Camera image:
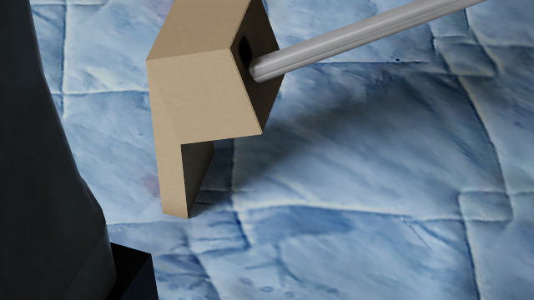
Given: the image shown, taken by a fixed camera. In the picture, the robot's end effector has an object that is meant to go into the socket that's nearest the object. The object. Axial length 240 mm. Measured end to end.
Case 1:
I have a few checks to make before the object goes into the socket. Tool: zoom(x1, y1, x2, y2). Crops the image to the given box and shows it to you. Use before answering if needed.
zoom(220, 0, 330, 110)
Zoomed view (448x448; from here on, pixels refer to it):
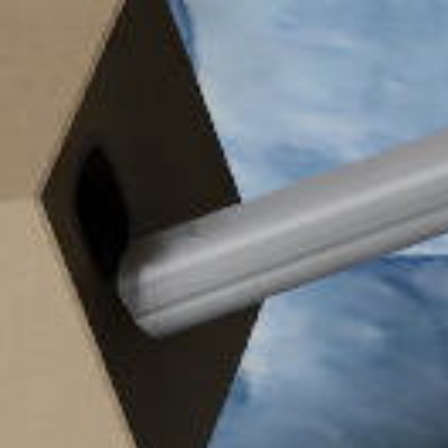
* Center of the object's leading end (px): (136, 293)
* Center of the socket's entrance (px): (102, 213)
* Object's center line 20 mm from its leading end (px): (344, 217)
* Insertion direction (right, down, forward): [-0.92, 0.11, 0.37]
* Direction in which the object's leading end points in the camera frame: [-0.86, 0.29, 0.42]
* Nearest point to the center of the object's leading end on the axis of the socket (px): (118, 210)
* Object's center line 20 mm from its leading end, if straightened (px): (360, 262)
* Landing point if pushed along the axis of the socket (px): (120, 295)

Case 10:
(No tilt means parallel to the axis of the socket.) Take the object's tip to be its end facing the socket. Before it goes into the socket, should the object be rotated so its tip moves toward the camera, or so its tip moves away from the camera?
It should be rotated so its tip moves toward the camera.

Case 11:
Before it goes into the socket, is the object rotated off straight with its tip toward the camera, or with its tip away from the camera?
It's rotated with its tip away from the camera.

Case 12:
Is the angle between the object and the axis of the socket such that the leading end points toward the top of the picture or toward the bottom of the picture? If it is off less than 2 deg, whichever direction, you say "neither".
Down
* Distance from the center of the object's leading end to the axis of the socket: 7.1 mm
